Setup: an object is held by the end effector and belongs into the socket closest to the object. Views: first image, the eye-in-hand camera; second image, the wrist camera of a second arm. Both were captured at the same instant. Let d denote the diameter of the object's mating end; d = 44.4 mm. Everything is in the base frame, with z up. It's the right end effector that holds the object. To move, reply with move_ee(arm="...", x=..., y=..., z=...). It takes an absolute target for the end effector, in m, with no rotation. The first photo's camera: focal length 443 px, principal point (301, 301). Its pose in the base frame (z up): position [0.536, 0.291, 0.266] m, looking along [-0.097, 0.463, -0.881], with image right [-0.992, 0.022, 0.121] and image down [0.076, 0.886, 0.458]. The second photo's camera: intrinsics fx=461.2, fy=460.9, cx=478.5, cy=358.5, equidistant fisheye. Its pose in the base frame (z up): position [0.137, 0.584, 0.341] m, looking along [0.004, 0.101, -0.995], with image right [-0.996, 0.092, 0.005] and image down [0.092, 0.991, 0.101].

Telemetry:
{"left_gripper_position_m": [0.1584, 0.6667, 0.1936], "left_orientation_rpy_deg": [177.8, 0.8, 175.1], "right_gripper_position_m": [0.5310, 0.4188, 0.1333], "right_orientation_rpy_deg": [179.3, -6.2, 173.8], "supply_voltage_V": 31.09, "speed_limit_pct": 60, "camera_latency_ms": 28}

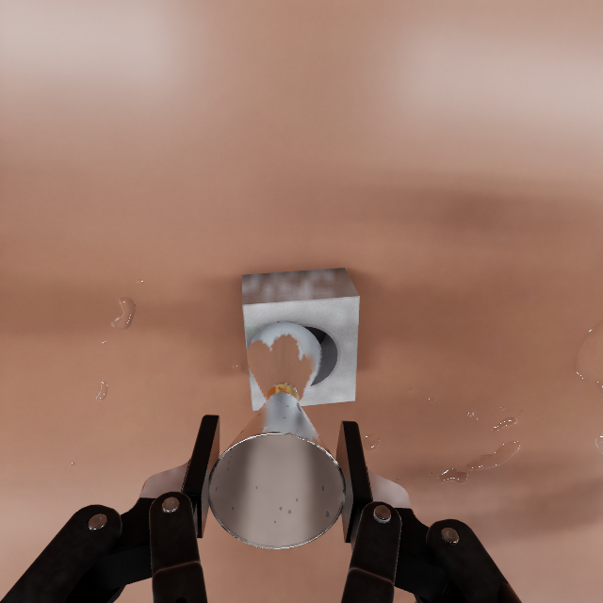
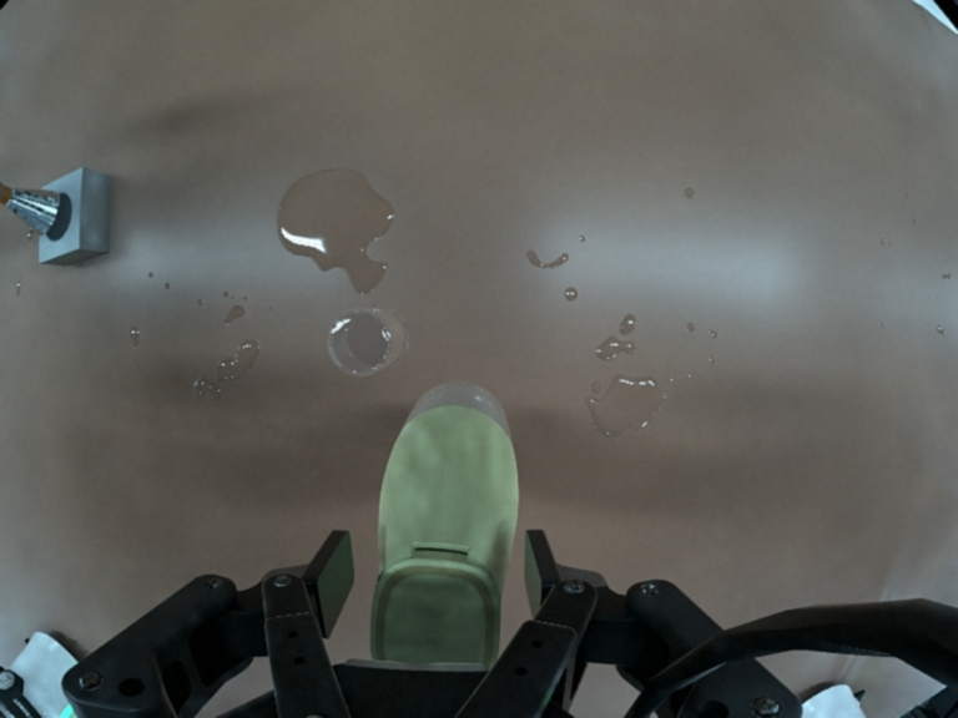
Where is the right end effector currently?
[0.5310, 0.4188, 0.1333]
